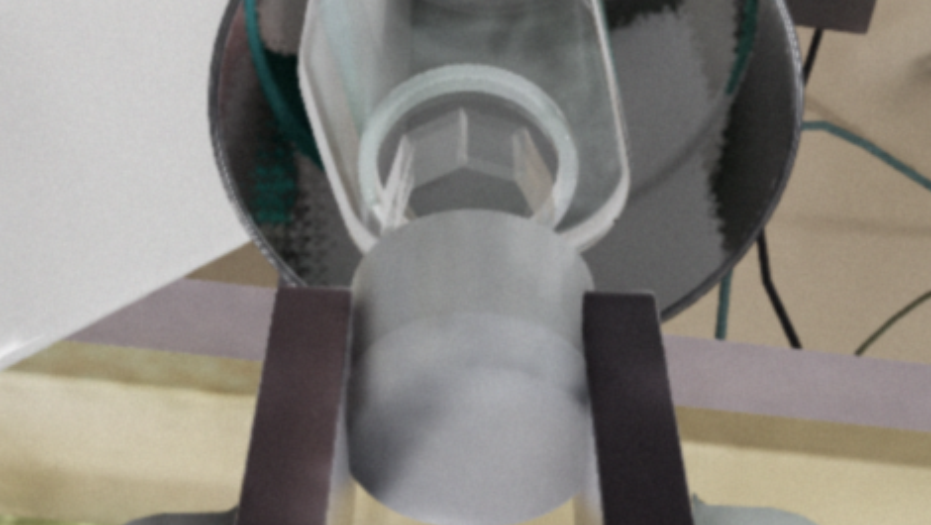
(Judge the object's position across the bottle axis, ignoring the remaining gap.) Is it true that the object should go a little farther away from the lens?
Yes

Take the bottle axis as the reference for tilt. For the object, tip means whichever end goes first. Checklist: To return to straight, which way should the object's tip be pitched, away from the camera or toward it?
The tip should be pitched 12° away from the camera.
